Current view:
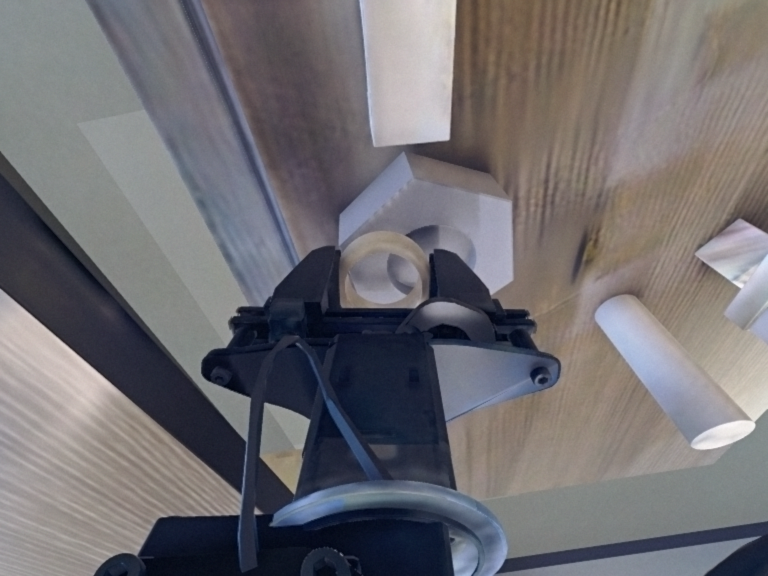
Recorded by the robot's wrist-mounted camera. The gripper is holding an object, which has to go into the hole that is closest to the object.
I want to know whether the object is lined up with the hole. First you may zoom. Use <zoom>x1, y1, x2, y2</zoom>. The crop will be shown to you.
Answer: <zoom>200, 110, 550, 460</zoom>
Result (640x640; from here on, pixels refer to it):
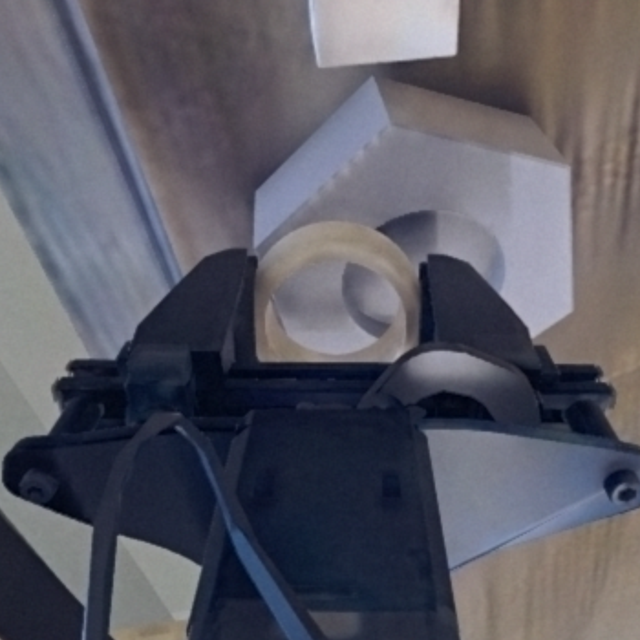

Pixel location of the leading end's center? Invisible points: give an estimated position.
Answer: (335, 297)

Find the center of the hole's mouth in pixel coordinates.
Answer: (423, 283)

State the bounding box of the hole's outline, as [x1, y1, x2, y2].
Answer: [341, 209, 505, 345]

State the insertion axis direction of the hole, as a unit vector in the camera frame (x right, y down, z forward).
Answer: [-0.08, -0.63, 0.77]

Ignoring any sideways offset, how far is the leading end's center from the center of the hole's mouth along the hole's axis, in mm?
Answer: 8.4 mm

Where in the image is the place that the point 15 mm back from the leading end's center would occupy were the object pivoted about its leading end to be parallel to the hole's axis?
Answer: (340, 336)

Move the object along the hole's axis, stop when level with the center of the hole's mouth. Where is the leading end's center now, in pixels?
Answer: (332, 278)

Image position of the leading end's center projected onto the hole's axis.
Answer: (429, 302)

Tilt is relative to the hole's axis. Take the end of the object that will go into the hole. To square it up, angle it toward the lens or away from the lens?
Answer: Toward the lens

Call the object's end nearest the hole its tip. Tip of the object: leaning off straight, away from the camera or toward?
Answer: Away

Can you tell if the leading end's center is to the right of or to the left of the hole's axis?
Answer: Left

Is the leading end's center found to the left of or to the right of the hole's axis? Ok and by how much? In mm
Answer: Left, 23.0 mm

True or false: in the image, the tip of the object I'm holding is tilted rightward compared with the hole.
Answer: True

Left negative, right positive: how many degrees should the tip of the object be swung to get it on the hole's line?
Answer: -2°

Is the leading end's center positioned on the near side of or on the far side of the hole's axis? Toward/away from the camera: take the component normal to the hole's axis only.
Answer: Near side

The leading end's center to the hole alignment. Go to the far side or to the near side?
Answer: Far side

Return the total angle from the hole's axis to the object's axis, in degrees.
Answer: 12 deg
